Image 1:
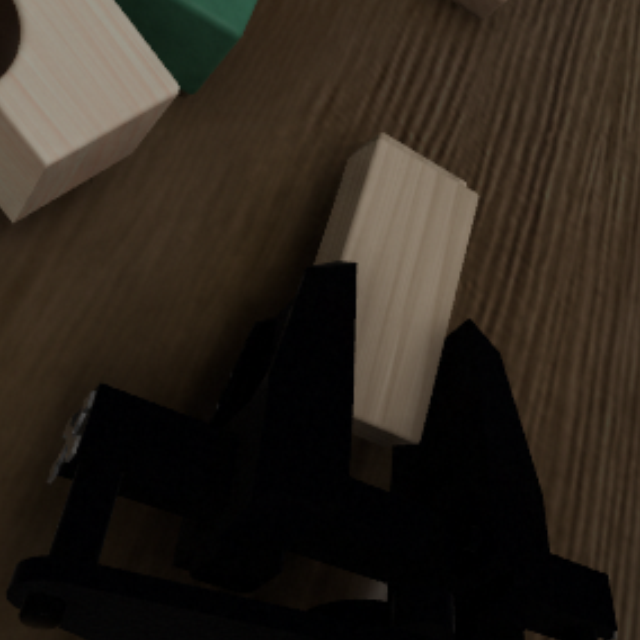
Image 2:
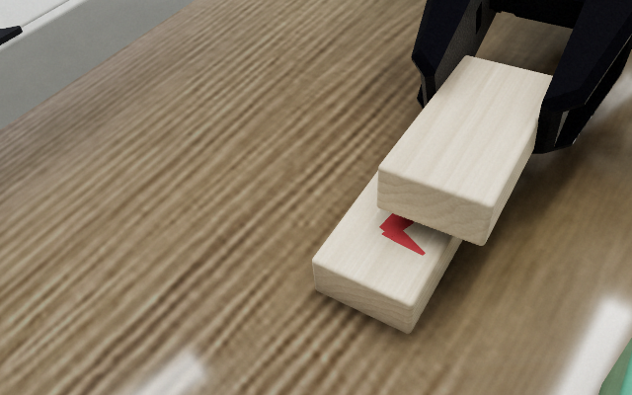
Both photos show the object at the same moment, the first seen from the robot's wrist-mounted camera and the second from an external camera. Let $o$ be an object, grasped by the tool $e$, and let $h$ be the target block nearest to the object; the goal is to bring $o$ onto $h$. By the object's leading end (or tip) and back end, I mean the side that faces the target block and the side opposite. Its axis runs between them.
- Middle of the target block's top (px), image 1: (402, 253)
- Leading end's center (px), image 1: (365, 296)
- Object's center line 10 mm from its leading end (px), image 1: (389, 287)
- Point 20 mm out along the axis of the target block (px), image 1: (455, 225)
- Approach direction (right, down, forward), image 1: [-0.53, 0.31, 0.79]
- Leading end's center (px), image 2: (469, 160)
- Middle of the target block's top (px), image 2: (411, 201)
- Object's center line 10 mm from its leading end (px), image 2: (474, 130)
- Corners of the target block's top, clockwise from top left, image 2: (410, 123), (501, 151), (412, 306), (308, 259)
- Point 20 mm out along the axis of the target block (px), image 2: (414, 145)
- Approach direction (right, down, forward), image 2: [0.08, 0.68, 0.73]
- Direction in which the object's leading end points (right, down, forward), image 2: [0.04, 0.73, 0.69]
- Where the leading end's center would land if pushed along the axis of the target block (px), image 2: (467, 172)
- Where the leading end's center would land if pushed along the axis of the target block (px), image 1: (354, 301)

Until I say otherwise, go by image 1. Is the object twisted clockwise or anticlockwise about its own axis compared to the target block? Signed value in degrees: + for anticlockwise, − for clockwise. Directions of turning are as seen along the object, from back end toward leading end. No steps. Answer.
+1

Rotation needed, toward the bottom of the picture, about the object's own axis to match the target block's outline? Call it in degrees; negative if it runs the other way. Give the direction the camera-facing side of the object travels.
-1

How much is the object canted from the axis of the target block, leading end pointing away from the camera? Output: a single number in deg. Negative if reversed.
+3

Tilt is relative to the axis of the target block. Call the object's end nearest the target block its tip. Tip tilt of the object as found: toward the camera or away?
As found, the tip is tilted 3° away from the camera.

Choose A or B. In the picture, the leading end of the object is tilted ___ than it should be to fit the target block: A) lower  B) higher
B

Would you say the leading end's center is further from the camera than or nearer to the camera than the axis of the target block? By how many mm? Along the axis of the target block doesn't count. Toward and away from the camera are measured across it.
Nearer, 18.6 mm

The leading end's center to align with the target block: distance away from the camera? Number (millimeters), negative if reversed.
+18.6
